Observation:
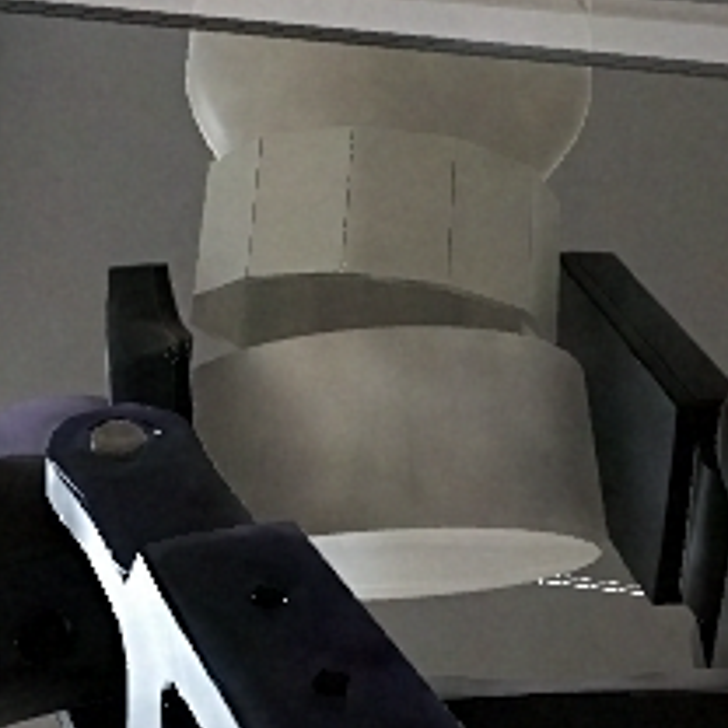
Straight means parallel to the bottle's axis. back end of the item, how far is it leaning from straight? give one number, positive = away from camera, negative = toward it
-2°
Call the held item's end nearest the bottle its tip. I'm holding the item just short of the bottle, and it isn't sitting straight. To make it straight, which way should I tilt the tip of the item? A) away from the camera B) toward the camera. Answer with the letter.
B
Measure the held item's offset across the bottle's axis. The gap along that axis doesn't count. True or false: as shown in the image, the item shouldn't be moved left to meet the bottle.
False
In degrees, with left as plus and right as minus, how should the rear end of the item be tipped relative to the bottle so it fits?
+10°
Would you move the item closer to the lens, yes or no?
Yes
